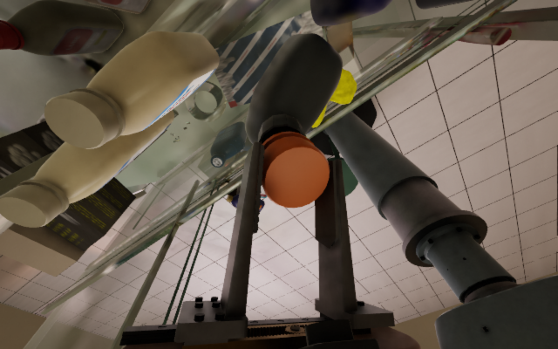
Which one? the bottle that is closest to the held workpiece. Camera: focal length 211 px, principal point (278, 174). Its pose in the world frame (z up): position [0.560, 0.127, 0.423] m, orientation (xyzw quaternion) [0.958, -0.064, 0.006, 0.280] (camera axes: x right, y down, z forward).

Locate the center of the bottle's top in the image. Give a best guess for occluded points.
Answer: (282, 148)

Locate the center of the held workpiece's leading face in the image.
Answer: (286, 163)

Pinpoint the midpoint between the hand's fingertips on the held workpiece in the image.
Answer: (292, 159)

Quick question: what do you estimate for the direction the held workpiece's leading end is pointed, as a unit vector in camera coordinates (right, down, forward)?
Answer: [-0.22, -0.40, 0.89]

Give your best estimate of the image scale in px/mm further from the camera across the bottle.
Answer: 1.2

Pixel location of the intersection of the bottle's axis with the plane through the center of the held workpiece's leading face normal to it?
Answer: (284, 159)

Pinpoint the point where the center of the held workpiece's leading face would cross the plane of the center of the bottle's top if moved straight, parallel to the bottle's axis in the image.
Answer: (284, 152)

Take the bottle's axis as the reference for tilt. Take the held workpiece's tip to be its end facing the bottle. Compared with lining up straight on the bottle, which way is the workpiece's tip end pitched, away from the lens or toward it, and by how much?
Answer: Away from the lens, 7°

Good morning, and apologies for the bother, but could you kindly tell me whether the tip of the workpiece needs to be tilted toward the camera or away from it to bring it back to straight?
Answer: Toward

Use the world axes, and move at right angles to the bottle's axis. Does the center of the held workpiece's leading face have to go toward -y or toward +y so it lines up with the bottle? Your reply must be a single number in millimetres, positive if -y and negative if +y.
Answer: -3

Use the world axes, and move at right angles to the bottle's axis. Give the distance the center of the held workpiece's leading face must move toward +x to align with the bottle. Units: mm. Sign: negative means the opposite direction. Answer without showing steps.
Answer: -1

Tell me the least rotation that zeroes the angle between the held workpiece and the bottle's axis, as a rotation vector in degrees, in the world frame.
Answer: [7, -11, 0]

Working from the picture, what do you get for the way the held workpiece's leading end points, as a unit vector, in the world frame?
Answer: [-0.19, -0.12, -0.98]

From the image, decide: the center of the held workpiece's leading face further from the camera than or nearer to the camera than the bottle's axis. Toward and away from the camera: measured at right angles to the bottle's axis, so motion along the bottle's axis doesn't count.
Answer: further

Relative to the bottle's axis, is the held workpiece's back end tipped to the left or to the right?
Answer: right

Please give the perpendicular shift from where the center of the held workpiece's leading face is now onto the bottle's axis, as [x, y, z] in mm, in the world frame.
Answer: [-1.1, 3.3, 0.0]
